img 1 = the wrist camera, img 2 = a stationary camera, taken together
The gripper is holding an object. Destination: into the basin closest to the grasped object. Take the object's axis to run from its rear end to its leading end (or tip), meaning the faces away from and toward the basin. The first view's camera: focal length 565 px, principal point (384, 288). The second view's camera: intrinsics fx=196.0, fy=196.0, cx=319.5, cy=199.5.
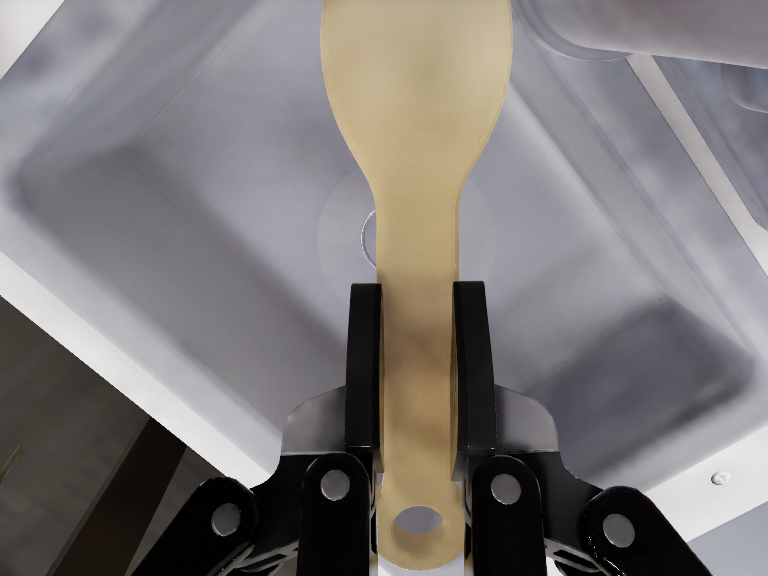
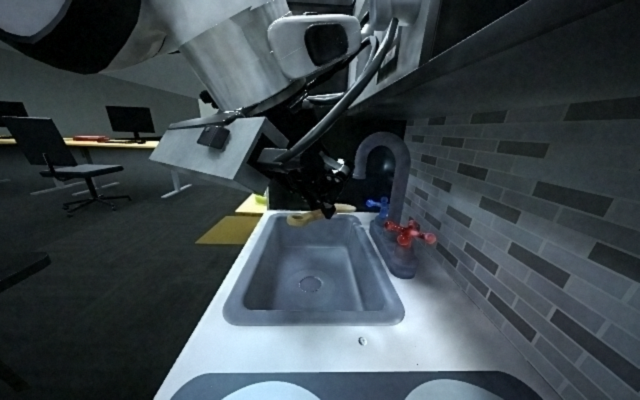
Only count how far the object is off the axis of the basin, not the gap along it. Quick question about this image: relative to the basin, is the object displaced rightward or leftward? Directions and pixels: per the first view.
It's displaced rightward.
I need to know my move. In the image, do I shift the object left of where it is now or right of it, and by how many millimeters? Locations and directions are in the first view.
Left of it, 2.1 mm
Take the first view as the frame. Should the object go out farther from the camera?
Yes
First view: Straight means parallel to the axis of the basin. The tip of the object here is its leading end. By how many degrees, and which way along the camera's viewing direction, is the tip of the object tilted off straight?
8° away from the camera
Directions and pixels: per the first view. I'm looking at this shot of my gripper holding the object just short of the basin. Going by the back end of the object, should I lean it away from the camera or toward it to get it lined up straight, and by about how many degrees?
Away from the camera, 8°
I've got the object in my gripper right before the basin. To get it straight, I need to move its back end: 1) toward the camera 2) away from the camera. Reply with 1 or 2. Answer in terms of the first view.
2
